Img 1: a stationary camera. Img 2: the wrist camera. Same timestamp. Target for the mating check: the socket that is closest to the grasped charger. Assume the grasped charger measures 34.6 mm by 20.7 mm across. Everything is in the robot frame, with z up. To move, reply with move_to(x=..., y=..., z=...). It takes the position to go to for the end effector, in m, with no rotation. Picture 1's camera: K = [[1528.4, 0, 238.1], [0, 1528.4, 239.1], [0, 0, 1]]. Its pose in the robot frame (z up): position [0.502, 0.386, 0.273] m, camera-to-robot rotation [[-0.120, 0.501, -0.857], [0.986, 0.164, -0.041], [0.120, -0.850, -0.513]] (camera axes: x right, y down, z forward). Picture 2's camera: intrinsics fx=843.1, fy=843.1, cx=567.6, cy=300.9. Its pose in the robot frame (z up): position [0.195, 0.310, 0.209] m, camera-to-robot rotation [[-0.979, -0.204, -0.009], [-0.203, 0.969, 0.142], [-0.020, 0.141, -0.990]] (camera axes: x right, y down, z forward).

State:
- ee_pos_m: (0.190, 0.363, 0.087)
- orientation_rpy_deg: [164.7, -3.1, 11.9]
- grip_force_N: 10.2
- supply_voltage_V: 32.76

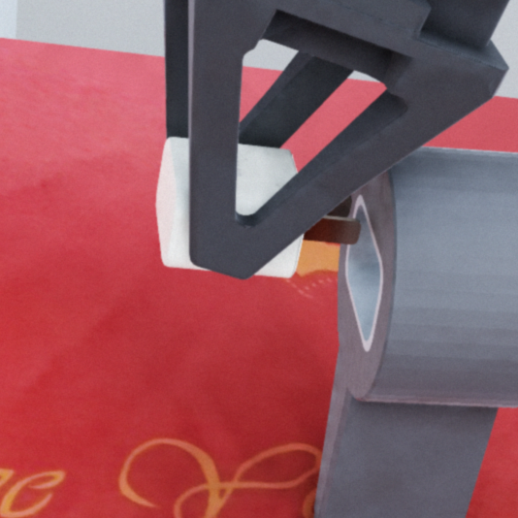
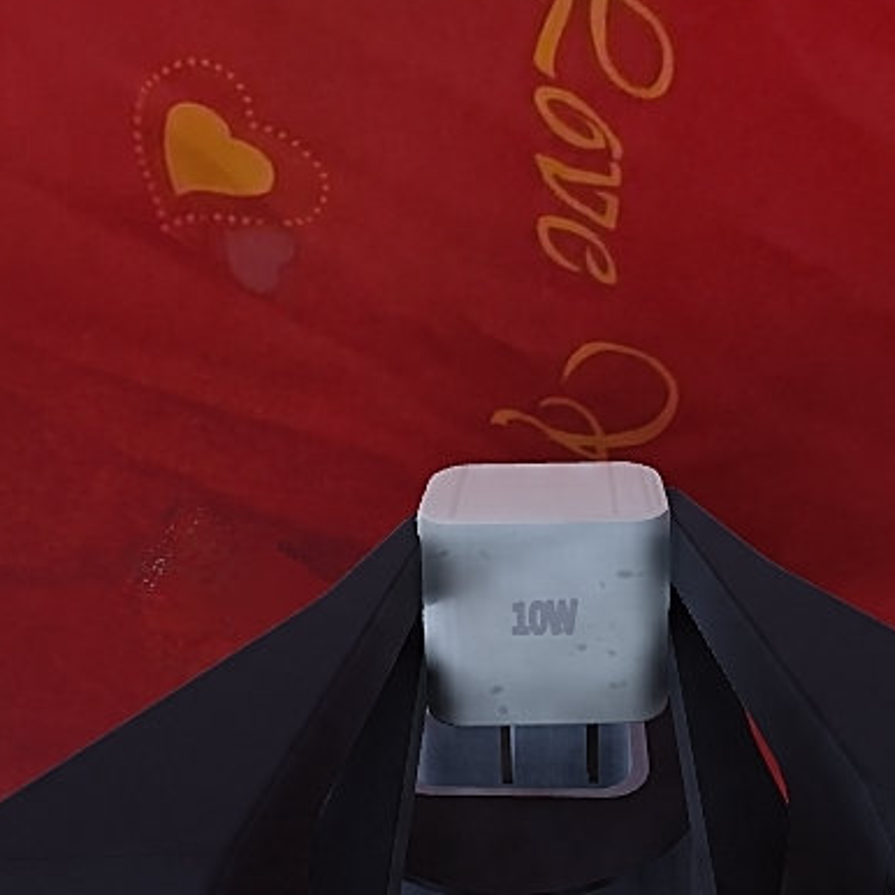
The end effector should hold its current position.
move_to(x=0.190, y=0.363, z=0.087)
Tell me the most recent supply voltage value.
32.76 V
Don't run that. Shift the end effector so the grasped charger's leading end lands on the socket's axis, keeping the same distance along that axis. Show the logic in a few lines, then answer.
Now at (0.190, 0.363, 0.087)
Move by (0.005, 0.001, -0.012)
x: 0.190 + 0.005 = 0.195
y: 0.363 + 0.001 = 0.364
z: 0.087 - 0.012 = 0.075
Answer: move_to(x=0.195, y=0.364, z=0.075)
